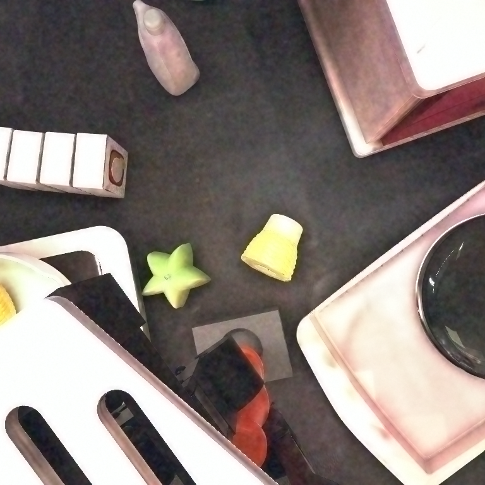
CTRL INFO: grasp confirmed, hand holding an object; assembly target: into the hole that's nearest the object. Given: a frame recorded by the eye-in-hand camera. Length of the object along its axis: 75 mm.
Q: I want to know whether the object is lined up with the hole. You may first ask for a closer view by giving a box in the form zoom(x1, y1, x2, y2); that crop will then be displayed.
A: zoom(160, 270, 360, 470)
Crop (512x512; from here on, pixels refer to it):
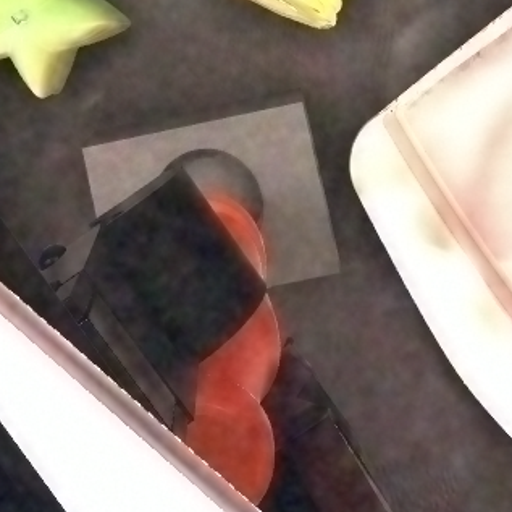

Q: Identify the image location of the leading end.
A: (201, 252)

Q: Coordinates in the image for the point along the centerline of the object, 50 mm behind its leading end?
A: (200, 372)

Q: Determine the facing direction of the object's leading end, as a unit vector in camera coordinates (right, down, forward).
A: [-0.01, -0.04, 1.00]

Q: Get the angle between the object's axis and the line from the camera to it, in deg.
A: 23 degrees

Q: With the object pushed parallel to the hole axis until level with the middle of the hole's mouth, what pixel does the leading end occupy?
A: (209, 208)

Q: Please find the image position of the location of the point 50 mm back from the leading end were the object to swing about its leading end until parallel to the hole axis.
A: (182, 351)

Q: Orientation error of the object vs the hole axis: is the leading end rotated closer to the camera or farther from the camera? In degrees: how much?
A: Closer, 3 degrees

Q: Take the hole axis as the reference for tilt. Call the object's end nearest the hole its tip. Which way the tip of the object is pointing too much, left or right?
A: It points too much to the left.

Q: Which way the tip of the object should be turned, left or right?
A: It should be turned to the right.

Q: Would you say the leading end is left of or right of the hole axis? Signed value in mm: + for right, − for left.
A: 0.6

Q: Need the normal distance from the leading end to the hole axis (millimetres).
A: 0.7 mm
